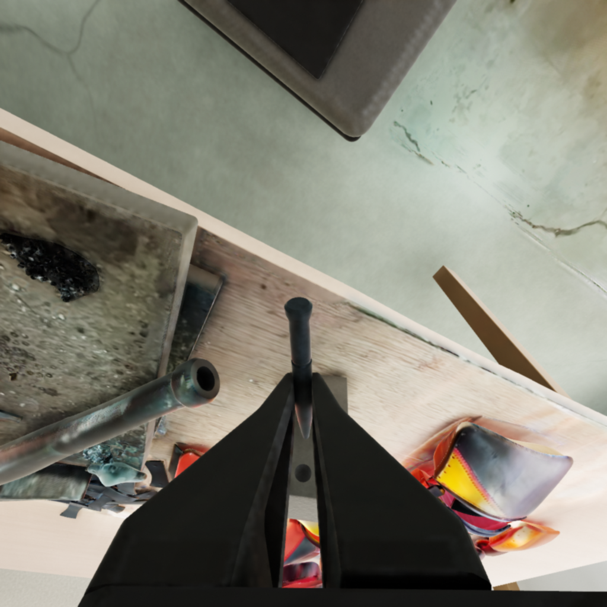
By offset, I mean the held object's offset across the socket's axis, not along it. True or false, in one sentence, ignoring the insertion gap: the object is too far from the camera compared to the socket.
True, it is too far from the camera.
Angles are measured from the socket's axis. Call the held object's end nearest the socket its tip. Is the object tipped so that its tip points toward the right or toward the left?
Its tip points toward the right.
